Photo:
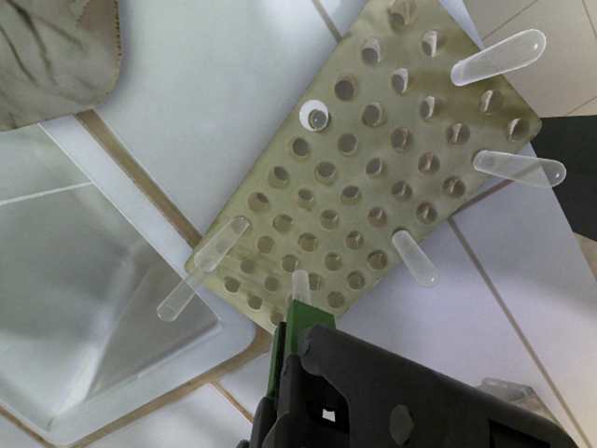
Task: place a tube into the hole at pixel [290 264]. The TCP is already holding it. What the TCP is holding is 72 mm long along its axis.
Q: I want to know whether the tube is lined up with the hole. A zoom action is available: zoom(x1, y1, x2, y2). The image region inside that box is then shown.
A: zoom(270, 230, 370, 330)
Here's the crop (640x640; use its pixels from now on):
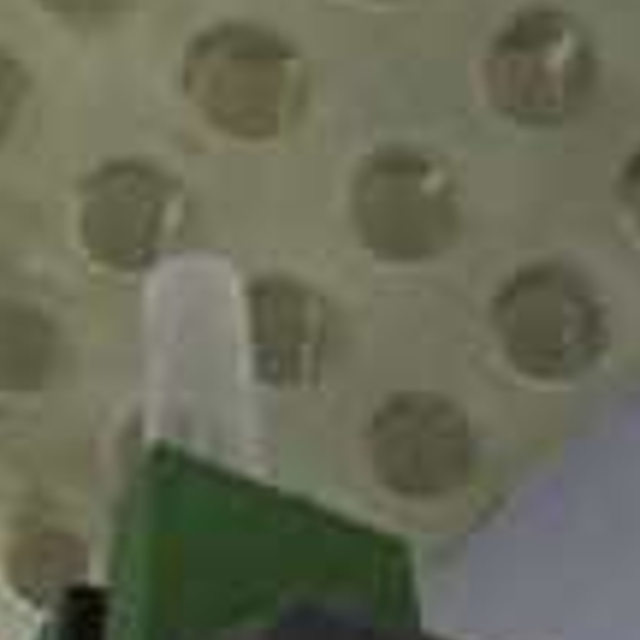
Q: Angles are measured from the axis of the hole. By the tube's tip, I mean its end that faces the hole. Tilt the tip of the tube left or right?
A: Right
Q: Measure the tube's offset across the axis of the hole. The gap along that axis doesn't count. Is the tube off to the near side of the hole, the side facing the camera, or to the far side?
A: far
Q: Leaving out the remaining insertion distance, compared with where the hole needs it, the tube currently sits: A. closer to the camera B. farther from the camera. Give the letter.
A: B
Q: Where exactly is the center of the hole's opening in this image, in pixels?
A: (130, 223)
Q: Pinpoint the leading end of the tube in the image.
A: (193, 296)
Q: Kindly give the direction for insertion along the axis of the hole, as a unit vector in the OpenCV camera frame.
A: [0.09, -0.34, 0.94]
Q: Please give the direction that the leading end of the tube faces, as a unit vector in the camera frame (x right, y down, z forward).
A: [-0.03, -0.35, 0.94]
